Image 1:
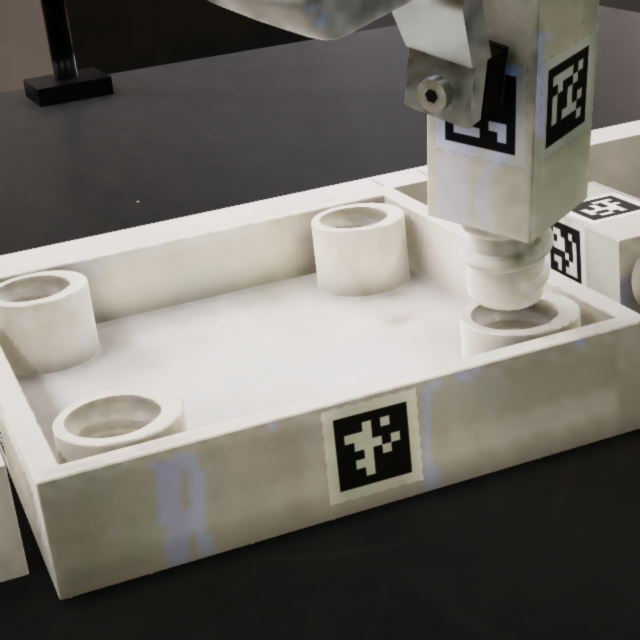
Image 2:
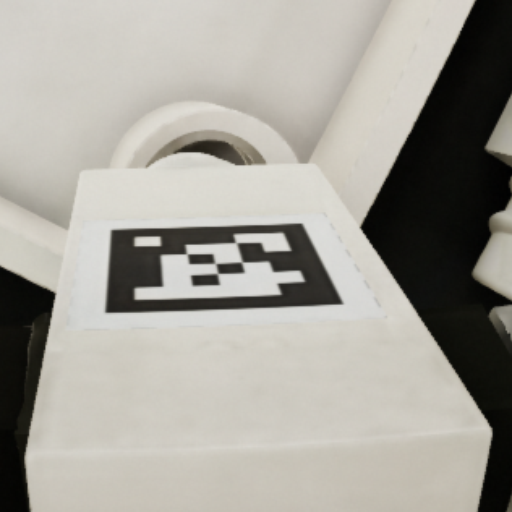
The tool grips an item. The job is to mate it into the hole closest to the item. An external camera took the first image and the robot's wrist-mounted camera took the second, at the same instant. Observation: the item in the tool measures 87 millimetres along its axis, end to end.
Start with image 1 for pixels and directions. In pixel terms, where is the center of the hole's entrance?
(514, 312)
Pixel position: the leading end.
(505, 293)
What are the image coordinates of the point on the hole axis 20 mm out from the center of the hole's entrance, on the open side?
(510, 242)
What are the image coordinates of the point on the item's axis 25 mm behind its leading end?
(507, 209)
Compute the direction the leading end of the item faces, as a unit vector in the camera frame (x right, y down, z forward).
[0.05, 0.85, 0.52]
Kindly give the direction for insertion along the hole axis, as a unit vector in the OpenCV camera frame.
[0.11, 0.93, 0.36]
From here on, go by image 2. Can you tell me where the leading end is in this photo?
(189, 211)
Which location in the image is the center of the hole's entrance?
(208, 201)
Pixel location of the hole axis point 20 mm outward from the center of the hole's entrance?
(233, 224)
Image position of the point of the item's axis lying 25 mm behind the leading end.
(200, 274)
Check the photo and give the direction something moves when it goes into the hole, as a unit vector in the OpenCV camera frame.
[-0.10, -0.13, 0.99]
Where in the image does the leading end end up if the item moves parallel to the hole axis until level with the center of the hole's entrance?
(182, 204)
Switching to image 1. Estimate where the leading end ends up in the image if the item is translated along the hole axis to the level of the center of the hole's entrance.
(506, 318)
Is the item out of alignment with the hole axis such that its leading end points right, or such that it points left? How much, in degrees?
4° left
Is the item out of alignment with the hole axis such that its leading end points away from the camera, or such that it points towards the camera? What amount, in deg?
10° away
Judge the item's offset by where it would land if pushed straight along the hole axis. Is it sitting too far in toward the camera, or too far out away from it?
Too far in toward the camera
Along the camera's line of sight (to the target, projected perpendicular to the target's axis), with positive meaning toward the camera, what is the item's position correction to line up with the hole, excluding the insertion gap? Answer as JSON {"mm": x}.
{"mm": -4}
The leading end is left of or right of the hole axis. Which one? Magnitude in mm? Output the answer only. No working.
2 mm left
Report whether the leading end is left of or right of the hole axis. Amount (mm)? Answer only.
2 mm left
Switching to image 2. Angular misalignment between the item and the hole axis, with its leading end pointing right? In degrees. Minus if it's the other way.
5
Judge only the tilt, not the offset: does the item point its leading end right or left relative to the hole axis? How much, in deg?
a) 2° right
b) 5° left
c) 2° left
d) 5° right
d
